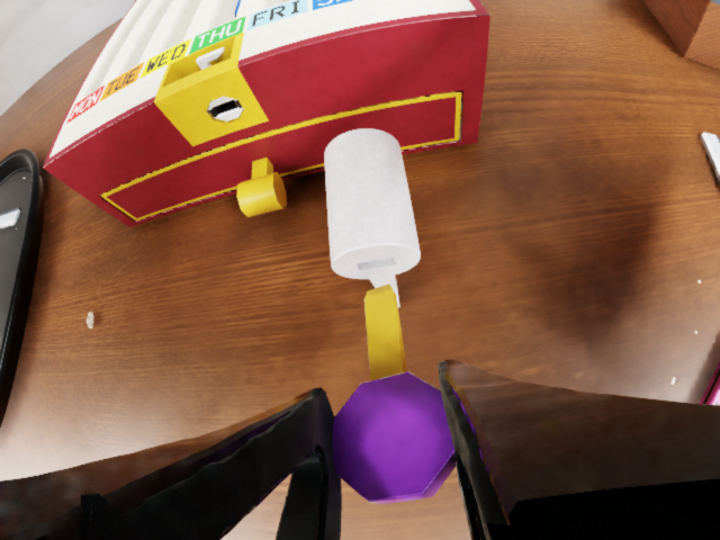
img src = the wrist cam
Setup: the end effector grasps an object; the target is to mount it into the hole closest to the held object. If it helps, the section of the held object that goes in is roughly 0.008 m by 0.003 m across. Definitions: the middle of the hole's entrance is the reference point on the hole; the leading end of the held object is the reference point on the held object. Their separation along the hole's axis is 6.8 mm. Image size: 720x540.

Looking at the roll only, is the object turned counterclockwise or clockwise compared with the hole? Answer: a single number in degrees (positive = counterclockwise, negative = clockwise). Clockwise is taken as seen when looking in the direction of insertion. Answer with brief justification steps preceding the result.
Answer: Across its leading end, its midline runs from (366, 292) to (391, 284)
Matched to the hole, that would run from (365, 290) to (392, 285)
So it's rolled about 12° counterclockwise
So: 12

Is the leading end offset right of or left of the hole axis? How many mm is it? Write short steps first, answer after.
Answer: Leading end at (379, 288), hole at (376, 264)
Gap along the axis ≈ 6.8 mm
Pushed straight in, it lands at (376, 264)
Its miss has a component of 0.1 px left
Scale that way ≈ 3.68 px/mm
Offset = 0.1 / 3.68 = 0.0 mm
So: 0.0 mm

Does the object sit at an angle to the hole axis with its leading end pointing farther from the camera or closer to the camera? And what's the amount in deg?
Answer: 23° farther

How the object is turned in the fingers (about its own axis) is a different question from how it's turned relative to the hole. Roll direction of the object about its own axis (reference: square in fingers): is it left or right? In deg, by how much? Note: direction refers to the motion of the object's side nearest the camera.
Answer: 10° left

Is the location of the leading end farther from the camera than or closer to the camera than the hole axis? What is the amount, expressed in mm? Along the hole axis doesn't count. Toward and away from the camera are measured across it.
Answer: 0.4 mm farther
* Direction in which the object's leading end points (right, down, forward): [-0.05, -0.73, 0.68]
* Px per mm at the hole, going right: 3.7
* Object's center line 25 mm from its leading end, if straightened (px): (389, 382)
